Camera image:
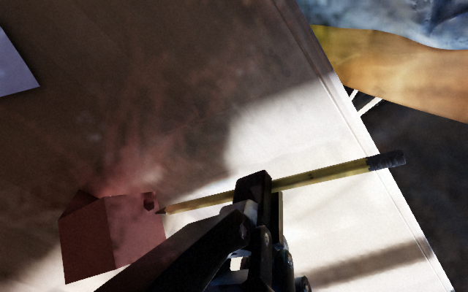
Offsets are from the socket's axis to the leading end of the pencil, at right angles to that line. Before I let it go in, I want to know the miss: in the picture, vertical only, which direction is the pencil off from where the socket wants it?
Down
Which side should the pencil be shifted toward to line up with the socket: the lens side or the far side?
the lens side
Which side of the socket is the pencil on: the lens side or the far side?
the far side
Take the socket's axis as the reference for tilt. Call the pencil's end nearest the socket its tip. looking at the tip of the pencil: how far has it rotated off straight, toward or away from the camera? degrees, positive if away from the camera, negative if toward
+7°
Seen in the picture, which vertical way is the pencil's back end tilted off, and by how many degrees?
Down, 6°
